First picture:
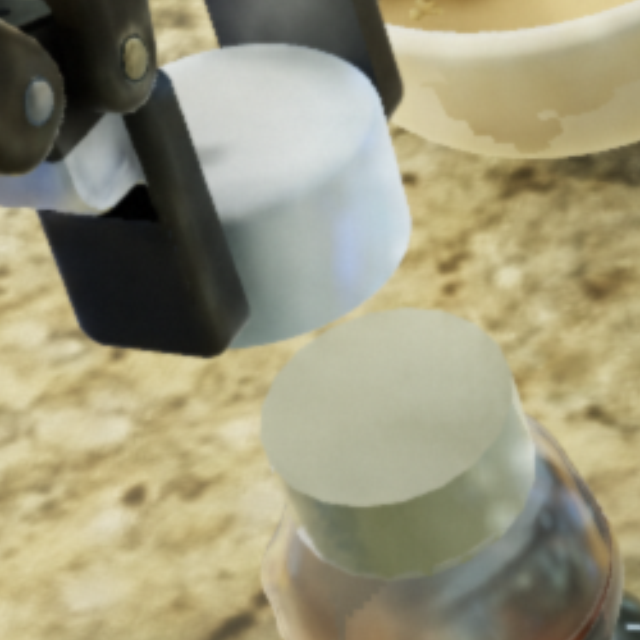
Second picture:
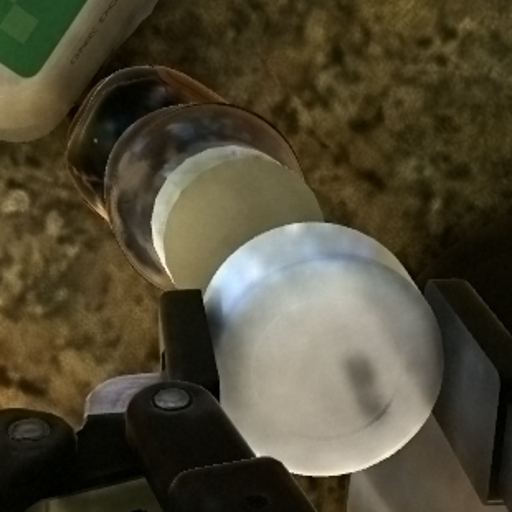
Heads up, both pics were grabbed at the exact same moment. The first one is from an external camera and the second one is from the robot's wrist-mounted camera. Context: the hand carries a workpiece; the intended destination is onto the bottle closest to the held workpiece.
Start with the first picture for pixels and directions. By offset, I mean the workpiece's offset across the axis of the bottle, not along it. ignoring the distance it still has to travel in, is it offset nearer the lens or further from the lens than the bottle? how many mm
further from the lens, 3 mm
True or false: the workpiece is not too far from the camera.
False
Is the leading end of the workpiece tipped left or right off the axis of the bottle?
Left
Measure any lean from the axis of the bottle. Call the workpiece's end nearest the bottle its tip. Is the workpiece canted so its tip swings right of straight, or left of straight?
Left
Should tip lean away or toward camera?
away
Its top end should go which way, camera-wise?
Toward the camera.
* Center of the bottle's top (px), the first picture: (384, 403)
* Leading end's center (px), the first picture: (253, 248)
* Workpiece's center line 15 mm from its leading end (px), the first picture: (231, 154)
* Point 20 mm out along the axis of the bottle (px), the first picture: (349, 305)
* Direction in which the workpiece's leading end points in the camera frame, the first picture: [0.20, 0.75, 0.63]
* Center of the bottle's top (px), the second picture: (244, 240)
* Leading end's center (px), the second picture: (308, 330)
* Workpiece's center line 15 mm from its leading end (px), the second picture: (322, 361)
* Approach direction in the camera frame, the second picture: [-0.17, -0.24, 0.96]
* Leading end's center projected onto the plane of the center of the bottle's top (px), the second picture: (261, 278)
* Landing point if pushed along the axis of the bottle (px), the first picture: (316, 413)
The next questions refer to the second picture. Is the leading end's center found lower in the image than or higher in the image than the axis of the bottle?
Lower
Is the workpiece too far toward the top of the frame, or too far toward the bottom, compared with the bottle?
Too far toward the bottom
